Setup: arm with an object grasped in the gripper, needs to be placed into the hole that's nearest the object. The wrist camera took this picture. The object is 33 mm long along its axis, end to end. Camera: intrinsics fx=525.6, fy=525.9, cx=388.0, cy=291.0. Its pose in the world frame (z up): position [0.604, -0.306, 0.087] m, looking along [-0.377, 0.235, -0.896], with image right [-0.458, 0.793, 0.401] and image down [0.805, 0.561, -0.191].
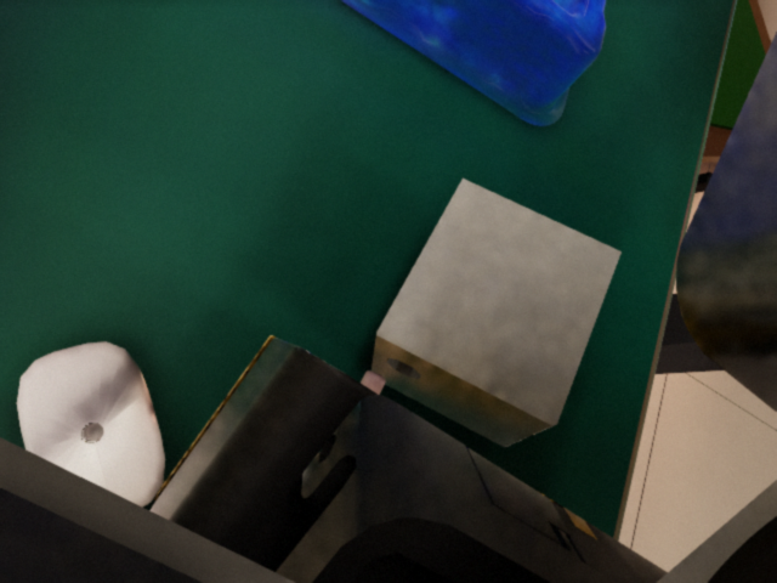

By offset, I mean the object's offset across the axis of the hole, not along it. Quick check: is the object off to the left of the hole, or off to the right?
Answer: It's off to the left.

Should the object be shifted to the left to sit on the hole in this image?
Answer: No

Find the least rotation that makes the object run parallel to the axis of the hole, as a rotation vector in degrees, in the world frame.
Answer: [0, 3, -1]

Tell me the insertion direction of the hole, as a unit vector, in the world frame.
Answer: [-1.00, 0.00, 0.00]

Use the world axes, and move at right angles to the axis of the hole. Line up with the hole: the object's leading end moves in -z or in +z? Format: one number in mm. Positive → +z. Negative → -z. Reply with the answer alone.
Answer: 11.9

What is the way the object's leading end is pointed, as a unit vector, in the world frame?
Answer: [-1.00, -0.01, -0.05]

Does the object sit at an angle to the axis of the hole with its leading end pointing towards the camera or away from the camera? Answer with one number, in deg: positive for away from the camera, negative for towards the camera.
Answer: 3

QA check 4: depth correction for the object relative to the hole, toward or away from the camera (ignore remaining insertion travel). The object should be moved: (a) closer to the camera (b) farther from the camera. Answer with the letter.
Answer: a

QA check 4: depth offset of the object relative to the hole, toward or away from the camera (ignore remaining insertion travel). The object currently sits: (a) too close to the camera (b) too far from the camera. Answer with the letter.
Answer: b

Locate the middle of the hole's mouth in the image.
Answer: x=403, y=368

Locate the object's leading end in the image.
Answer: x=376, y=375

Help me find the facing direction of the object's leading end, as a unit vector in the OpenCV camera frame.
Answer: [0.43, -0.80, 0.42]

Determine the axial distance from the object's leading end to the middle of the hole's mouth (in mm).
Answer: 1.6 mm
